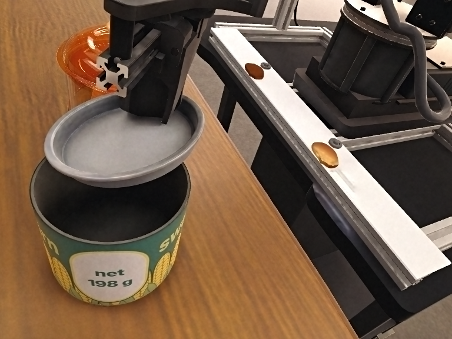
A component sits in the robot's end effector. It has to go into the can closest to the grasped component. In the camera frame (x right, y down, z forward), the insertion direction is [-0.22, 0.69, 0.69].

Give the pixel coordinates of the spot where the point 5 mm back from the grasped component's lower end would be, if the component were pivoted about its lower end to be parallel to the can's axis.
[131, 132]
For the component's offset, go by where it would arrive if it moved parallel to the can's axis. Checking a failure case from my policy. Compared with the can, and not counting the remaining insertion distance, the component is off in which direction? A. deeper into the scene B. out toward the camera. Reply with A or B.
A
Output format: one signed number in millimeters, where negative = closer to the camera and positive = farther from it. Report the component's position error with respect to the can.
14.5
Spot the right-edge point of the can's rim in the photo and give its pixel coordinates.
[187, 179]
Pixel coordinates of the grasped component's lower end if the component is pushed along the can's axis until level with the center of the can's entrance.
[131, 156]
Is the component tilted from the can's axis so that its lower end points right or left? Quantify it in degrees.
Right, 14°
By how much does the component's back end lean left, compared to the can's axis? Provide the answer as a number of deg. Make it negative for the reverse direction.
14
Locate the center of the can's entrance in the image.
[116, 180]
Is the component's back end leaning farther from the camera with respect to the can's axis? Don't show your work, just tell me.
Yes
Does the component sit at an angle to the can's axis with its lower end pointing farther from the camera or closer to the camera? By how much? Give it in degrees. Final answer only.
Closer, 6°
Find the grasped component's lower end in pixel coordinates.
[131, 141]
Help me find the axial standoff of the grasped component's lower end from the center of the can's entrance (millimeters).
9.7 mm
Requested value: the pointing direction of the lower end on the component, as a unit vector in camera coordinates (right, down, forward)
[0.04, 0.75, 0.67]
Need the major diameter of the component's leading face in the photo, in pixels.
139 px
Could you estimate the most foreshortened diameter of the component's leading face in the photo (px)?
77 px
